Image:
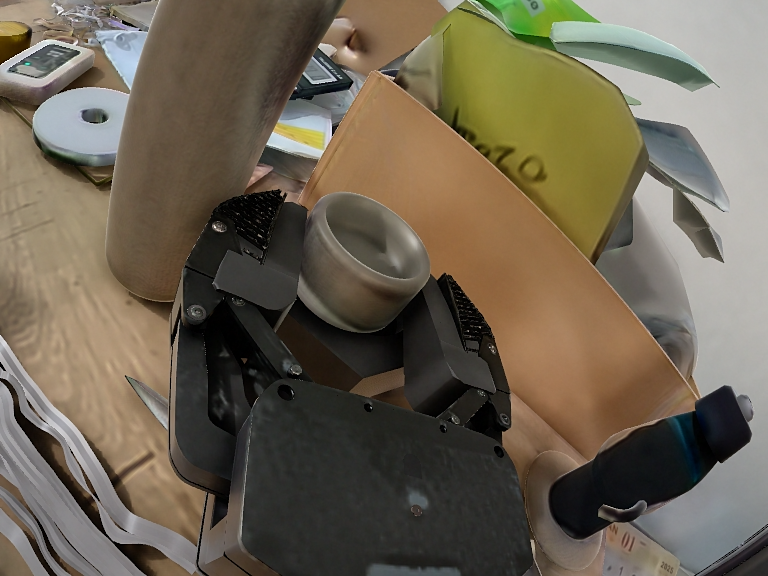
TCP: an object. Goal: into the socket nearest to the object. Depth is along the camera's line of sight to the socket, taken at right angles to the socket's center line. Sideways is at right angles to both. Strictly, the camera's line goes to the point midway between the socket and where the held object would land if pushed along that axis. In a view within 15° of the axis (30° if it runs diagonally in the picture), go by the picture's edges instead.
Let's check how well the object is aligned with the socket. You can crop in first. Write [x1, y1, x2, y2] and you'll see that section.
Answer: [150, 160, 450, 460]
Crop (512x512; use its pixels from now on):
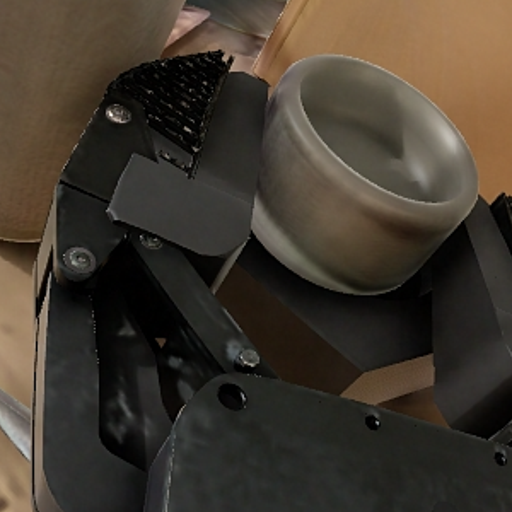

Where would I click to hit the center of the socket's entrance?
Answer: (362, 215)

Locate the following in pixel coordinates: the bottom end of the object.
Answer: (326, 213)

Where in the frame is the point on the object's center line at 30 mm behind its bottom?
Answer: (377, 143)

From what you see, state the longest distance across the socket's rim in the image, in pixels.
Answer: 202 px

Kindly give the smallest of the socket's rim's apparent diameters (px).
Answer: 123 px

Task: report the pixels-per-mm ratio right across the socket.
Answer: 3.2

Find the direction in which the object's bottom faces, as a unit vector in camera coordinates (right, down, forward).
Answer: [-0.52, 0.63, 0.57]

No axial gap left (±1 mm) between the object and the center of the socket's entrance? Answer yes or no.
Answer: yes

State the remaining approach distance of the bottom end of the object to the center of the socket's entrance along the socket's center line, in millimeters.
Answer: 1 mm

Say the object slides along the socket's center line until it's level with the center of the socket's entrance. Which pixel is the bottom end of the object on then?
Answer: (325, 215)

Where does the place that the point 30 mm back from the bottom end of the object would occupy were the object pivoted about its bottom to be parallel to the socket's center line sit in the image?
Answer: (378, 144)

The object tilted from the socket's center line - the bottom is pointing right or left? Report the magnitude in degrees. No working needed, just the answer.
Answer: 0°

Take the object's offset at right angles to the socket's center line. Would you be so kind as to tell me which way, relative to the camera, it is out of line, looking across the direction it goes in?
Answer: Toward the camera

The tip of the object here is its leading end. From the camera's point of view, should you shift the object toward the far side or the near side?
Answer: The far side
